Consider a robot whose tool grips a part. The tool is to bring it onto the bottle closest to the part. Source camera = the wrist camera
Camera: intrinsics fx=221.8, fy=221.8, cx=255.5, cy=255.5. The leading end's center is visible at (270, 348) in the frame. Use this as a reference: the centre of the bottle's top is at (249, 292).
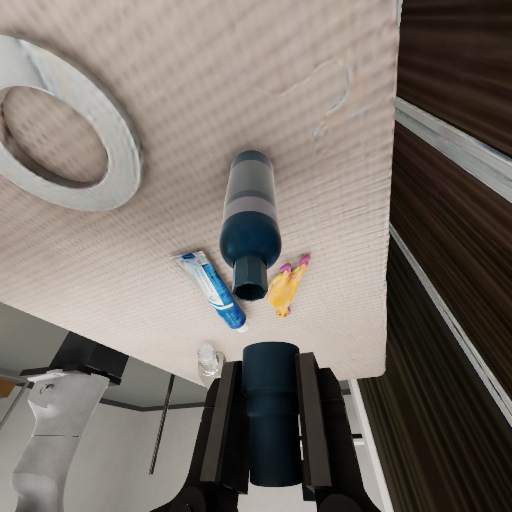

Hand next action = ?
Tilt the part's tail end 4.7° towards the camera, pivoting on its leading end. Move the part 9.6 mm left and 2.1 mm towards the camera. Then slide it straight on.
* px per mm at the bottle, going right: 1.9
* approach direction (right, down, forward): [-0.01, -0.74, 0.68]
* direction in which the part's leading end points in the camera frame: [-0.03, -0.79, 0.61]
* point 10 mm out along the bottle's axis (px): (249, 309)
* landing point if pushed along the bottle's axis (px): (267, 294)
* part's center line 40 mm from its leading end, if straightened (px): (277, 476)
